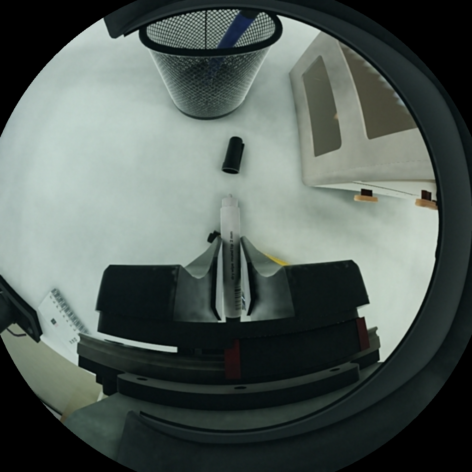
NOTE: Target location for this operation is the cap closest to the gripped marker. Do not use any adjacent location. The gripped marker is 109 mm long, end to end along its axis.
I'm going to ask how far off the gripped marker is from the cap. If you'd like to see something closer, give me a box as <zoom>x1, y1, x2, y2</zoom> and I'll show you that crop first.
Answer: <zoom>180, 130, 300, 250</zoom>
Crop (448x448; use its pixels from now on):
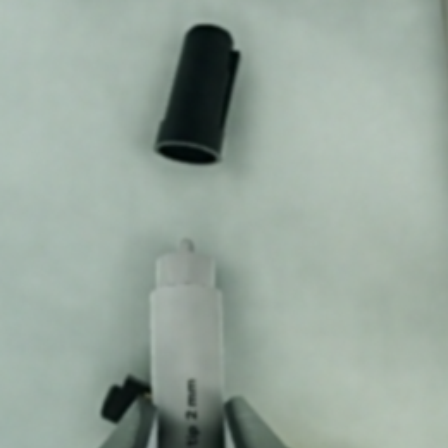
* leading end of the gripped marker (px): [186, 238]
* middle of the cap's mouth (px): [187, 154]
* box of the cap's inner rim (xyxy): [158, 144, 216, 163]
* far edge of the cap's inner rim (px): [186, 162]
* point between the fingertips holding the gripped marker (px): [187, 393]
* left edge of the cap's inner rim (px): [157, 149]
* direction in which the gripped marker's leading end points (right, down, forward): [-0.03, -0.99, 0.11]
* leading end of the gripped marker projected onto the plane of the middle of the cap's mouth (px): [201, 154]
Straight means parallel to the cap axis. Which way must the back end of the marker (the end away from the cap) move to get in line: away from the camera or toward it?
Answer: Away from the camera
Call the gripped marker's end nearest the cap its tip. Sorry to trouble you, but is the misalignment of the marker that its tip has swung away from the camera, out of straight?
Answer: Yes
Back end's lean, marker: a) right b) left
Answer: a
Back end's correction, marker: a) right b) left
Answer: b
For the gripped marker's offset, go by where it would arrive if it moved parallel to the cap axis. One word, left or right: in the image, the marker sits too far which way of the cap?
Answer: right
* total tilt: 14°
